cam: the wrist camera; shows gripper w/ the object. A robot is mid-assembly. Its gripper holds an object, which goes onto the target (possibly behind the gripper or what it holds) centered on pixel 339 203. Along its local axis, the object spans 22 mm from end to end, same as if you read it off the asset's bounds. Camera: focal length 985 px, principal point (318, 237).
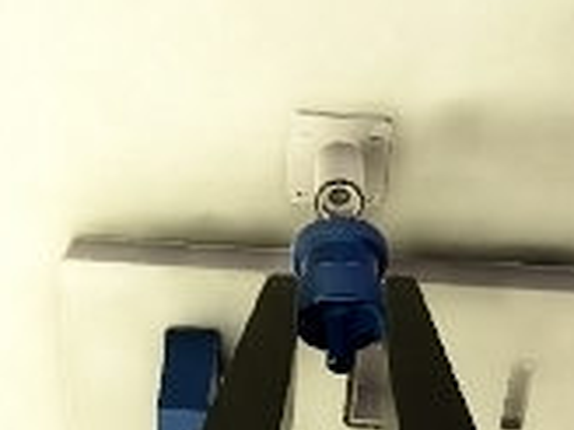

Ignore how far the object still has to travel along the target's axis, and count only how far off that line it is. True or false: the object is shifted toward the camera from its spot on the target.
True
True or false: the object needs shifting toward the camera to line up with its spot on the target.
False
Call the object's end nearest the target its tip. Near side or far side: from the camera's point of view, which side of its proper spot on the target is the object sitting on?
Near side
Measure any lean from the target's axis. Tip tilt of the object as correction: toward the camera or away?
As correction, the tip should be tilted 16° away from the camera.
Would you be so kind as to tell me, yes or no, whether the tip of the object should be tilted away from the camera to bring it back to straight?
Yes
